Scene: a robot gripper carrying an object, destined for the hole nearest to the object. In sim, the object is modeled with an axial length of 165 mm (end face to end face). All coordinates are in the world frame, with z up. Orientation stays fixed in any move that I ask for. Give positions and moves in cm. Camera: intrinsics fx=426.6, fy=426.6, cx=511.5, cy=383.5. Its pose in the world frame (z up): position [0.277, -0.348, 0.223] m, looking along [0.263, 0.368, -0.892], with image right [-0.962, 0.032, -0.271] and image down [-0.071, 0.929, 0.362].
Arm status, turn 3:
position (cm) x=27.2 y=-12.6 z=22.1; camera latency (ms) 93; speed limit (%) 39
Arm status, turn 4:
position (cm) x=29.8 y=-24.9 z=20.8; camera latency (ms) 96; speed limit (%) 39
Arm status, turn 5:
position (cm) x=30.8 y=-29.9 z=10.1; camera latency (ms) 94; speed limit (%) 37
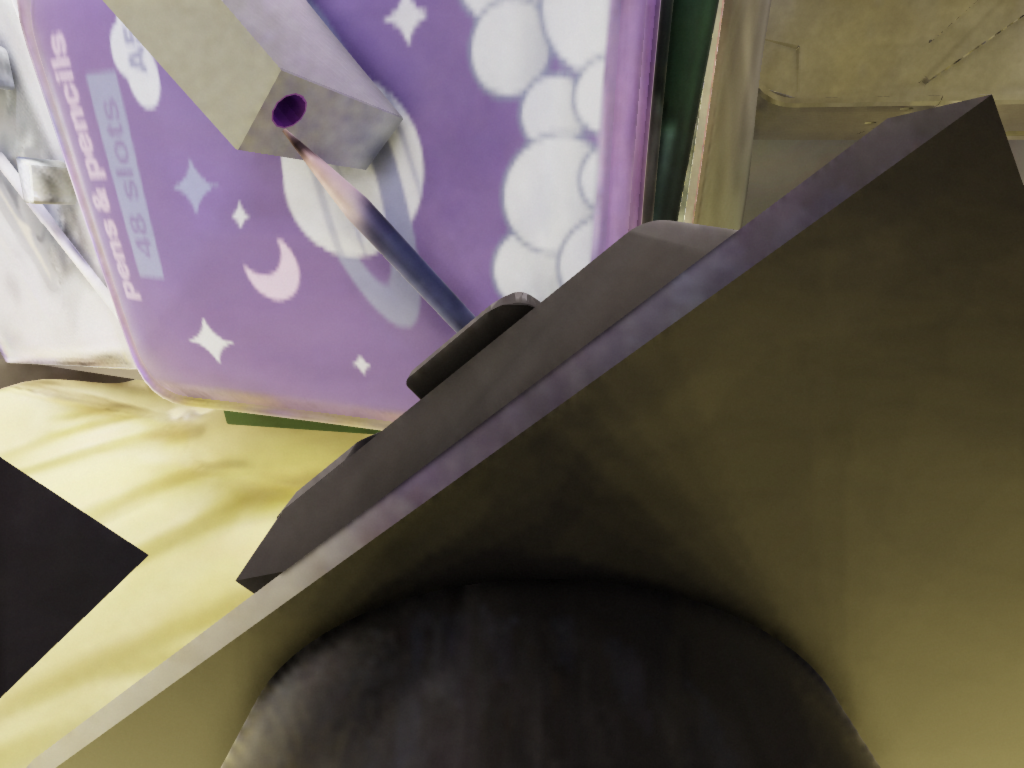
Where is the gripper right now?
x=30.8 y=-29.9 z=10.1
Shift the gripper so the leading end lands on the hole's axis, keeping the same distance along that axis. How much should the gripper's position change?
x=-0.3 y=-0.2 z=-0.1
